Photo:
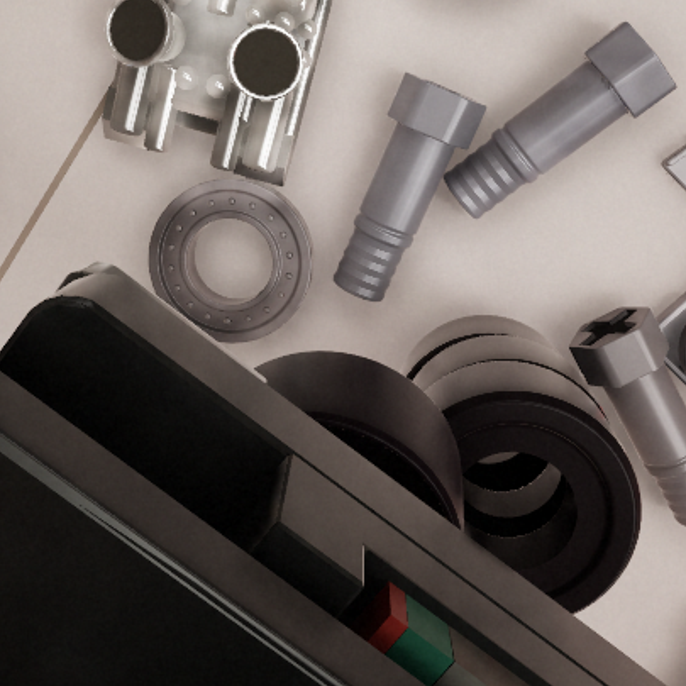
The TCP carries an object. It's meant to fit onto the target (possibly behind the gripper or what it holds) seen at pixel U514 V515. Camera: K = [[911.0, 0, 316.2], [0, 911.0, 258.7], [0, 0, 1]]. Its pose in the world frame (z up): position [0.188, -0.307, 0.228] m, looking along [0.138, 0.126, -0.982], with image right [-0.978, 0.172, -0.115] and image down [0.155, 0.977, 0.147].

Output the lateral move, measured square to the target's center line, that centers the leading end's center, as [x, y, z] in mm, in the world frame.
[-29.9, 16.1, 0.0]
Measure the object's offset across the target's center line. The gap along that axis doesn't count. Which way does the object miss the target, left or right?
left
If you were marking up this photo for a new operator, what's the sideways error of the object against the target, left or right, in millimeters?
Left, 32.0 mm
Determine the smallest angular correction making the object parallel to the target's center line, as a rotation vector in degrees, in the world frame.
[11, -3, 0]
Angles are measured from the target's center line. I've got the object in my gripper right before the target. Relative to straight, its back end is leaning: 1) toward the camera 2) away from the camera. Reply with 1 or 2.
2
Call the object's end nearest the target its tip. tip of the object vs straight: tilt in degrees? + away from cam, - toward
-11°
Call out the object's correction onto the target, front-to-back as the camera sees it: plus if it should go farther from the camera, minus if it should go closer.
+11.2 mm
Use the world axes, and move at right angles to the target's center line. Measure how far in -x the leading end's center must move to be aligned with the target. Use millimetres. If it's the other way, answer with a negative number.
29.9
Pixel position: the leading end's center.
(330, 464)
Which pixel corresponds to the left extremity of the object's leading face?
(205, 458)
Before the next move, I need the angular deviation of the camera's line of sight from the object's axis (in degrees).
33 deg
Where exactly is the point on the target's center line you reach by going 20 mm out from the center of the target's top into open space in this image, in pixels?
(526, 569)
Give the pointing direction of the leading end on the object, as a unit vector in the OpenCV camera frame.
[0.14, -0.33, 0.93]
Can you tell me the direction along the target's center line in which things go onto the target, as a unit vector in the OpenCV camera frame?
[0.11, -0.15, 0.98]
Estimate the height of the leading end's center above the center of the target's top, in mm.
6.6 mm
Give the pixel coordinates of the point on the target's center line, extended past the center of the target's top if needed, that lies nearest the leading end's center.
(517, 531)
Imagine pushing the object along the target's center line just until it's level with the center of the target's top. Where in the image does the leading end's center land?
(334, 450)
